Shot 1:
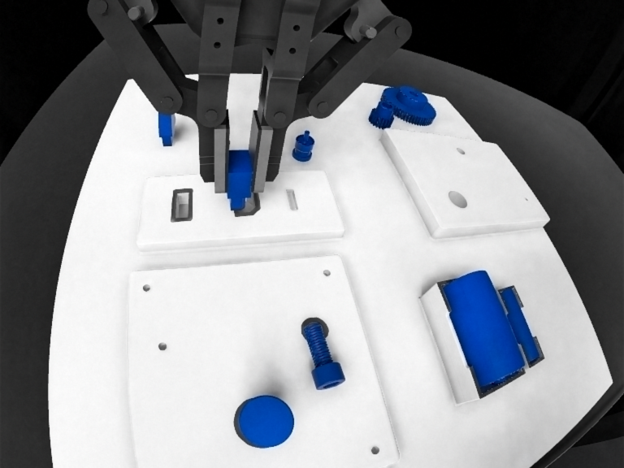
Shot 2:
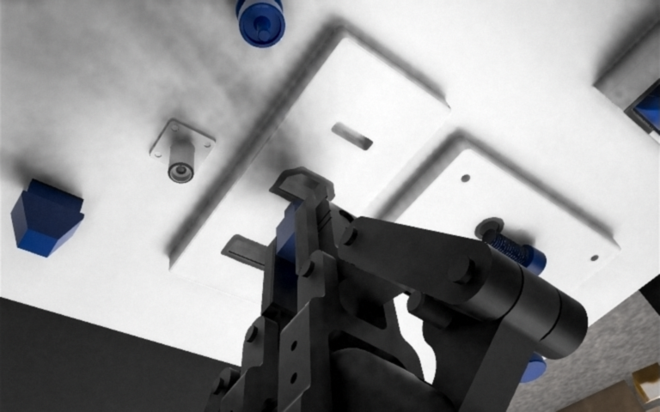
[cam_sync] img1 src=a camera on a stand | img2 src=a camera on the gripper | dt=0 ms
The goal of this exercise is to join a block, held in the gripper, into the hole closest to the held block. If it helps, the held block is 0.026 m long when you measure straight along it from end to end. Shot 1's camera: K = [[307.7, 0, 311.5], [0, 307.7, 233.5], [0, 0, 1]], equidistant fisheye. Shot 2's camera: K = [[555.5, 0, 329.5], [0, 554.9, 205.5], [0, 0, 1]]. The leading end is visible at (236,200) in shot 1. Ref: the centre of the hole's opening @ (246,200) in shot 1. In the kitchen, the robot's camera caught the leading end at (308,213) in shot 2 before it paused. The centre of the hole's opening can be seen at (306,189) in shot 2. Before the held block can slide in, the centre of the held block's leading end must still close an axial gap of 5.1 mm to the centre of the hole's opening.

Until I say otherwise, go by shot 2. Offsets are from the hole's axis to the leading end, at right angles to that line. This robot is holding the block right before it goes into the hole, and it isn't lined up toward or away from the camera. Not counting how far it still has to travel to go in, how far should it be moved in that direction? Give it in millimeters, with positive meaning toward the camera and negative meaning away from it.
+7 mm

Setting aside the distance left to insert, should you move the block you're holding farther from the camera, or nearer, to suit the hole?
Nearer

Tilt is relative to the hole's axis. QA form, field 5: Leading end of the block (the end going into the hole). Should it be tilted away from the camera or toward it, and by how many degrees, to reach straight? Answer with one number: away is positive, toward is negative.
-7°

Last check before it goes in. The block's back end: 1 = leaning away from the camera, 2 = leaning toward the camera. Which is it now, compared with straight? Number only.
2

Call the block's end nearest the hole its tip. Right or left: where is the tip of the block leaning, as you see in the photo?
right

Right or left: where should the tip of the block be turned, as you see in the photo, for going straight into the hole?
left
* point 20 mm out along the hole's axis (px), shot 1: (247,175)
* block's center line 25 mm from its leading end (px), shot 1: (238,162)
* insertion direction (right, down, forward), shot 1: [-0.20, 0.58, 0.79]
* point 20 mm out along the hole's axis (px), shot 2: (313,224)
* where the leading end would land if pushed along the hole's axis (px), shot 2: (306,205)
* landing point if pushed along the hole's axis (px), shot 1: (236,206)
